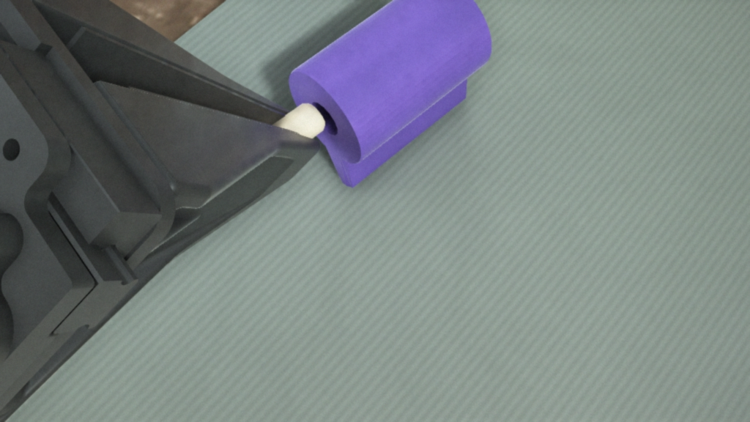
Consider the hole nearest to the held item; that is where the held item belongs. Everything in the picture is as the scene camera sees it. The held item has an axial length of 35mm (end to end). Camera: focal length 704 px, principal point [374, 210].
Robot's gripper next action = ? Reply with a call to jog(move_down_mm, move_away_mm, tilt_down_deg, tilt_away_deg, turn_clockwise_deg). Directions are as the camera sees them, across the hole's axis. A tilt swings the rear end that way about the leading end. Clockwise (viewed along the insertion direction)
jog(1.8, -0.2, 1, 0, 0)

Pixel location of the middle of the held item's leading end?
[317, 114]

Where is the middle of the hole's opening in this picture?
[324, 118]

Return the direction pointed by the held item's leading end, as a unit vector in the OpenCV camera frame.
[0.75, -0.59, 0.30]

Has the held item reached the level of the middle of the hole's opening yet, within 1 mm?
Yes

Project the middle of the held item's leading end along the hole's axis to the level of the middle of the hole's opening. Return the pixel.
[319, 112]
